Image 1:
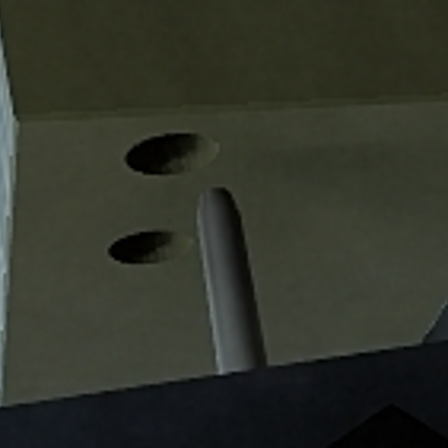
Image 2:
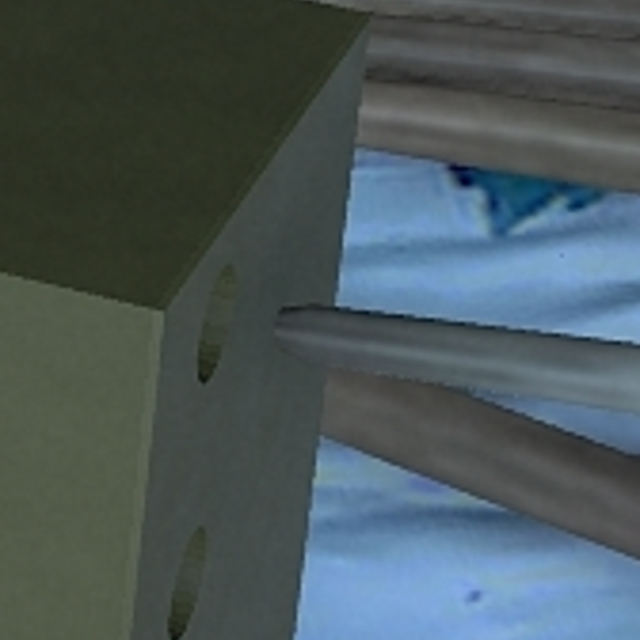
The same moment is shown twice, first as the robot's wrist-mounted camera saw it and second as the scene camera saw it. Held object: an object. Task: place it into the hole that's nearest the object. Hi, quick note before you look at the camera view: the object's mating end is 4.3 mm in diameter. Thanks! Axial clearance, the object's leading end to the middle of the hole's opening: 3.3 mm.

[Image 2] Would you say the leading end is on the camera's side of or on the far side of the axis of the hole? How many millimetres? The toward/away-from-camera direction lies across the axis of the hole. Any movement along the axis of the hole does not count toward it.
Far side, 3.3 mm

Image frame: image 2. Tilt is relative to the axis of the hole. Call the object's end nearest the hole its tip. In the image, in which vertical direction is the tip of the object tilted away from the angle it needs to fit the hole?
Down

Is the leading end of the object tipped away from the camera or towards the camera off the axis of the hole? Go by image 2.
Away
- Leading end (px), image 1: (215, 196)
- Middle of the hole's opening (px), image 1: (171, 154)
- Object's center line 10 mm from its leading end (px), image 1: (233, 306)
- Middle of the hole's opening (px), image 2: (216, 323)
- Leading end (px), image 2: (280, 328)
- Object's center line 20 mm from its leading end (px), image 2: (598, 373)
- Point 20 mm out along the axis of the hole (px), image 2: (535, 399)
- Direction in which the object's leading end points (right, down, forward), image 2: [-0.92, -0.10, 0.39]
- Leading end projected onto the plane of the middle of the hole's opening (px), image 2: (230, 316)
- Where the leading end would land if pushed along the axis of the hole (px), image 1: (208, 158)

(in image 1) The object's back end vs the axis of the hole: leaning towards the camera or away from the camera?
Towards
